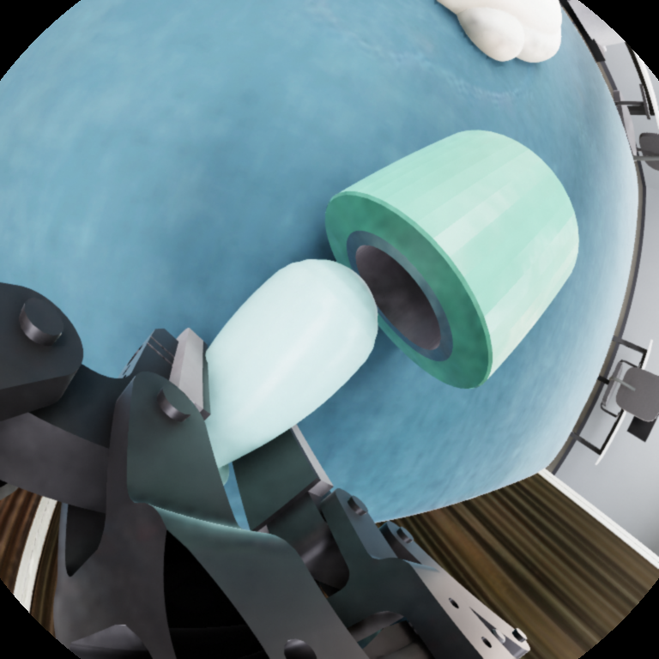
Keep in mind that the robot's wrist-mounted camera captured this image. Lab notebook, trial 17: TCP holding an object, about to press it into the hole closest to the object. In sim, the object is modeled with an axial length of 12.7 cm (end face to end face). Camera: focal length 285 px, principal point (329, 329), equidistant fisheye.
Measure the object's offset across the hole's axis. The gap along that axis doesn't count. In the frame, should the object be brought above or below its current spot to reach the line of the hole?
Below

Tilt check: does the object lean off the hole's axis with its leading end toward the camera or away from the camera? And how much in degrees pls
toward, 1°

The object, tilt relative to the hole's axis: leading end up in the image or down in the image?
up
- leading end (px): (359, 279)
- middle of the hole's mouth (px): (395, 300)
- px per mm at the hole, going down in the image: 3.8
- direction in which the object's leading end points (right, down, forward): [0.71, -0.70, 0.09]
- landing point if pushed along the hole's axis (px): (372, 269)
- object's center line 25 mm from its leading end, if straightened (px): (281, 338)
